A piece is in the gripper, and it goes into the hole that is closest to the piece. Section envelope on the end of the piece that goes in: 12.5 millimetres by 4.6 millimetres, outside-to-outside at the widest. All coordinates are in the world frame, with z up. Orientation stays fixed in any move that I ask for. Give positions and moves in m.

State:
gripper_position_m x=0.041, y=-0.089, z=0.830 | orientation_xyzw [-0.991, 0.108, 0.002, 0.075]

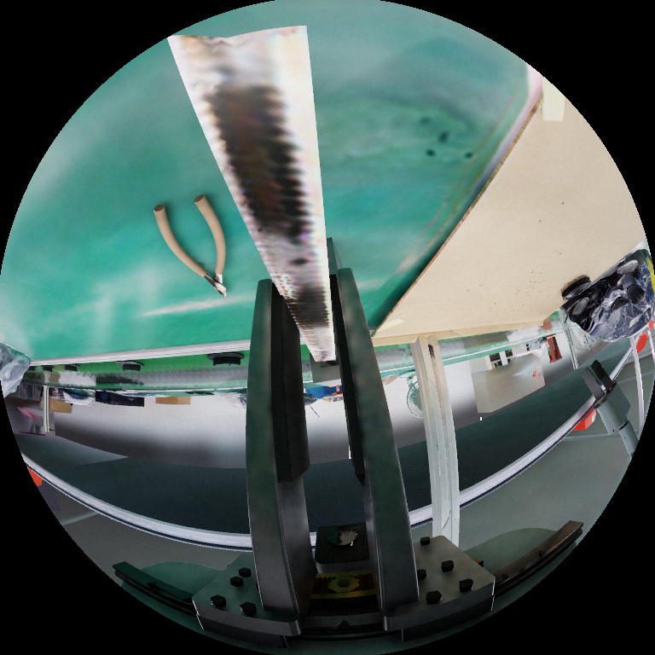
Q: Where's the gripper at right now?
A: x=0.041, y=-0.089, z=0.830
